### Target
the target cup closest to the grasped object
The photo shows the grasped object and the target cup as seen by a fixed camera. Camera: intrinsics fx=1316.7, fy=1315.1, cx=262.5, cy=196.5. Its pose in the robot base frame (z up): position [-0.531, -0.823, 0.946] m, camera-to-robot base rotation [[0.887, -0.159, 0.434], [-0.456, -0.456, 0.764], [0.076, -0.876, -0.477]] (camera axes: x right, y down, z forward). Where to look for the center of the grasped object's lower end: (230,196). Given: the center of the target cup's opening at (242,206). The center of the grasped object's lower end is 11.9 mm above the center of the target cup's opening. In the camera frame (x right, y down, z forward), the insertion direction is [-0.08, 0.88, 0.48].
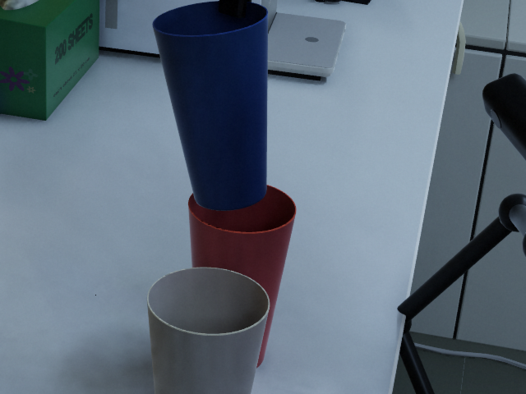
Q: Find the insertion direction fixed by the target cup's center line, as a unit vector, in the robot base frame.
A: [0.00, 0.00, -1.00]

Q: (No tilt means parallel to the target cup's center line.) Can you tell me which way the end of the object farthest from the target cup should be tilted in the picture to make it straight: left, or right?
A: Right

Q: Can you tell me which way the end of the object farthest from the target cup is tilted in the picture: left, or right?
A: Left

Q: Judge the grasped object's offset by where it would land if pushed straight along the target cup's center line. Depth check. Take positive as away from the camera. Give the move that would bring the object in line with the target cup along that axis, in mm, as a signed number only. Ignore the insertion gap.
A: +6.7

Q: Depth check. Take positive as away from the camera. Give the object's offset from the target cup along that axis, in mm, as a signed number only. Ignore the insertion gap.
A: -6.7

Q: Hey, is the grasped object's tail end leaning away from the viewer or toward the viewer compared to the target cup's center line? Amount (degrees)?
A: 4° away

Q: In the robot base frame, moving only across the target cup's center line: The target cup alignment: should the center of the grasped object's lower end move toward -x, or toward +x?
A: +x

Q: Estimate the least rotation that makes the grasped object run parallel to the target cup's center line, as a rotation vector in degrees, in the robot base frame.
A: [8, 7, 0]

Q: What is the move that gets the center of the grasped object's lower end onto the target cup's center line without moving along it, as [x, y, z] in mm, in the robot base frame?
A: [12.1, 1.0, 0.0]
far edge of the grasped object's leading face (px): (232,181)
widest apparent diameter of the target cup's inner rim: 106 px
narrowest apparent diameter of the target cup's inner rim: 51 px
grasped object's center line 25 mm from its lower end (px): (227,168)
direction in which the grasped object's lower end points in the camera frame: [0.09, 0.91, 0.41]
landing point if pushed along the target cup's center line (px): (229,208)
